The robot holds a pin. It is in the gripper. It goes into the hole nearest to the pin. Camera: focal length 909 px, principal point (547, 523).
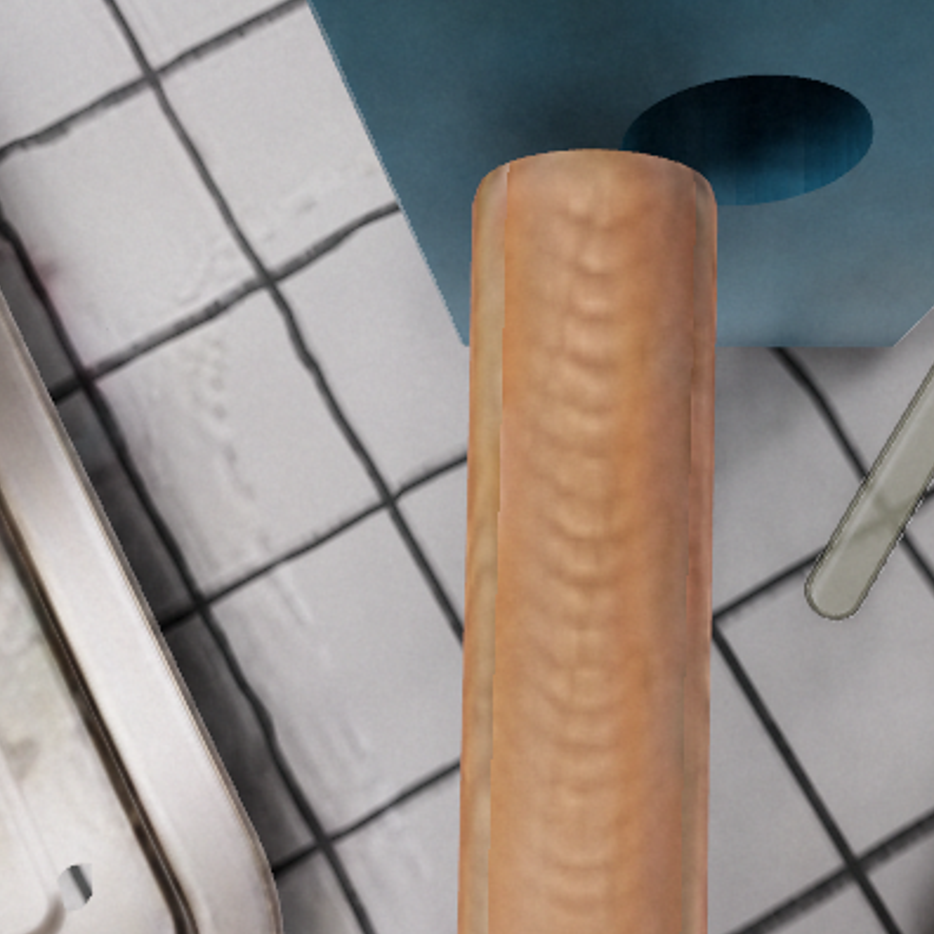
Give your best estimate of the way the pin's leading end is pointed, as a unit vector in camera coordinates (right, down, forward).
[0.02, -1.00, -0.01]
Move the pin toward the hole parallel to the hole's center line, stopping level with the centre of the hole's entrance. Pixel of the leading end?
(595, 138)
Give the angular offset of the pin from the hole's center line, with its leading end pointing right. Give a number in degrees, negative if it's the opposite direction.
1
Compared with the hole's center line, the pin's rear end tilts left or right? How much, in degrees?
1° left
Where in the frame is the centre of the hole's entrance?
(744, 149)
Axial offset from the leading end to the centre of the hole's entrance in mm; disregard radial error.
5.7 mm
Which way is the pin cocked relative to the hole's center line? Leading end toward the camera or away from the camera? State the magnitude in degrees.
8° toward
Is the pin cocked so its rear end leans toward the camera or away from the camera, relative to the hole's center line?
away
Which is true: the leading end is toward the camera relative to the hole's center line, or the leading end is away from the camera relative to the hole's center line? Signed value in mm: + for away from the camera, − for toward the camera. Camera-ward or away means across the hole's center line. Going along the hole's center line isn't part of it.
-3.6
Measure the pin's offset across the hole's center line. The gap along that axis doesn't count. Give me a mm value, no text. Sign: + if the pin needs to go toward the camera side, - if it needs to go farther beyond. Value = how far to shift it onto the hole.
-3.6
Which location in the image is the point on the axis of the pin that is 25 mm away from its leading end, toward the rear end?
(589, 426)
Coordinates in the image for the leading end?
(594, 189)
